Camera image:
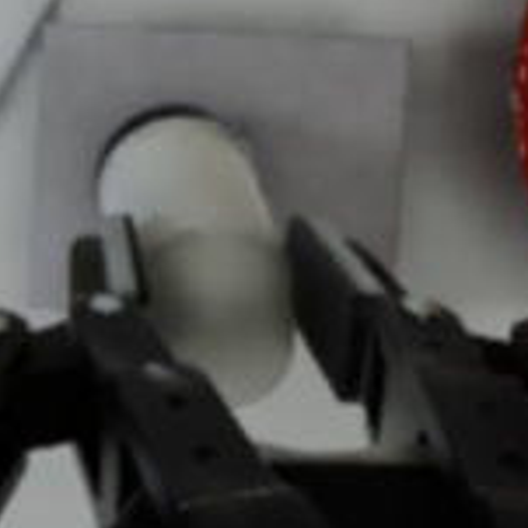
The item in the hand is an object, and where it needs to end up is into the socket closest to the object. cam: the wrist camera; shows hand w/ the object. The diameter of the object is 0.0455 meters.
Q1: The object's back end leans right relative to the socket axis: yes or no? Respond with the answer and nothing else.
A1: yes
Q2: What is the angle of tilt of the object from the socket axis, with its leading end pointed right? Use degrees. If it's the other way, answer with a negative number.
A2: -5
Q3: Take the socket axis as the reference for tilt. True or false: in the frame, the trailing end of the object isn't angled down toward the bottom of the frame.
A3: False
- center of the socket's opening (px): [177, 187]
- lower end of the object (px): [177, 190]
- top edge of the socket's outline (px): [177, 104]
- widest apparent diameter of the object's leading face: 160 px
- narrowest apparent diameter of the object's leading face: 140 px
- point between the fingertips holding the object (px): [205, 253]
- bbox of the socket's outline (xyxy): [94, 104, 262, 269]
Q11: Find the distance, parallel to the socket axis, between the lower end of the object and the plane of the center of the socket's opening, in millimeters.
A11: Hard to tell from nearly end-on: probably 0 to 23 mm. A side view would settle it.
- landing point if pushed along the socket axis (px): [175, 186]
